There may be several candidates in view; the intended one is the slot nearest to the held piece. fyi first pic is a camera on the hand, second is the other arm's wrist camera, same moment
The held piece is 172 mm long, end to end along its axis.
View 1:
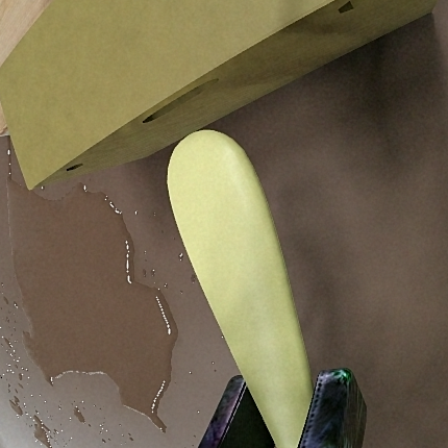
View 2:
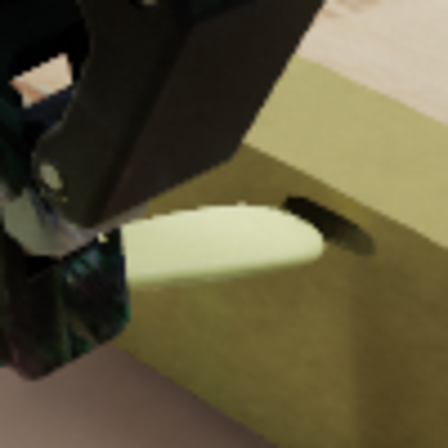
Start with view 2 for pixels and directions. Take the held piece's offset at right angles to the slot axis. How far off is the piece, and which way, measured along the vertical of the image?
0.9 mm toward the top
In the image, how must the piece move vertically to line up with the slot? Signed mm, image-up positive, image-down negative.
-0.9 mm
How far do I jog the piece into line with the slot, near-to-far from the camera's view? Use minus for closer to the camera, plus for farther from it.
+2.6 mm
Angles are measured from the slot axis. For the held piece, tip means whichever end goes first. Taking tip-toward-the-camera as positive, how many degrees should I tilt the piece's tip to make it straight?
5.6 degrees
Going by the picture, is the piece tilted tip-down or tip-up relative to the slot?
tip-down
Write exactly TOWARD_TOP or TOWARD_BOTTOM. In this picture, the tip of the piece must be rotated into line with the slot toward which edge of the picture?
TOWARD_TOP
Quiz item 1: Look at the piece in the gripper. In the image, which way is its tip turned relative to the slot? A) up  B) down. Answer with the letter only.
B
